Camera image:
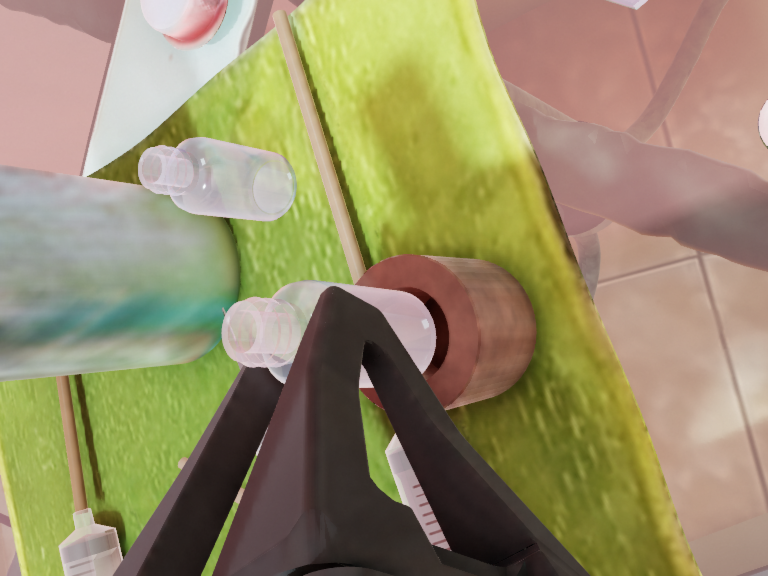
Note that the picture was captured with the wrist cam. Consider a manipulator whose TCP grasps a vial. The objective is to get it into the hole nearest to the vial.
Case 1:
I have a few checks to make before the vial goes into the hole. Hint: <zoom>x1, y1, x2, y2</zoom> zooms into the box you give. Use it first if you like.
<zoom>210, 220, 530, 540</zoom>
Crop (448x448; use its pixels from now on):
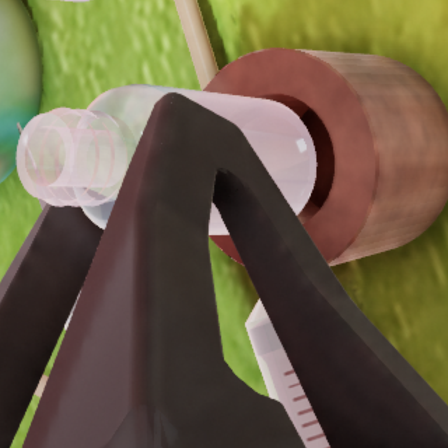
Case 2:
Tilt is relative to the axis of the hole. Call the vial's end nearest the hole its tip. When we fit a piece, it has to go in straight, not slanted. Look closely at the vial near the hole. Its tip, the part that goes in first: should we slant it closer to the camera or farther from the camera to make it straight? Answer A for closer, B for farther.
B
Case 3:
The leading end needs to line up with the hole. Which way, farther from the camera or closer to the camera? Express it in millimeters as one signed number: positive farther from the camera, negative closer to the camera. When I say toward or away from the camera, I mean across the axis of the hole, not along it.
-0.4
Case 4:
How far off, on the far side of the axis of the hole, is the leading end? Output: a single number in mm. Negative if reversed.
0.4
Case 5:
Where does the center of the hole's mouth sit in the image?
[273, 161]
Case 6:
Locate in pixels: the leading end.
[267, 166]
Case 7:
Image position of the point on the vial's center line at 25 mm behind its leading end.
[173, 161]
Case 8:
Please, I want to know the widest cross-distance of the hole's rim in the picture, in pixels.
138
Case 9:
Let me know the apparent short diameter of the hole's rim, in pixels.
117
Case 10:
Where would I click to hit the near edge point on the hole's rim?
[334, 155]
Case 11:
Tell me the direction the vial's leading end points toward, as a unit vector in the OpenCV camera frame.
[0.61, 0.08, 0.79]
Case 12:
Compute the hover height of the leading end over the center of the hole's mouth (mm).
1.6
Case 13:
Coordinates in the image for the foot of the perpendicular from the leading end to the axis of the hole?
[269, 162]
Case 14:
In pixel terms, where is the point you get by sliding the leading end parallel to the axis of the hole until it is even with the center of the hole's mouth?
[272, 165]
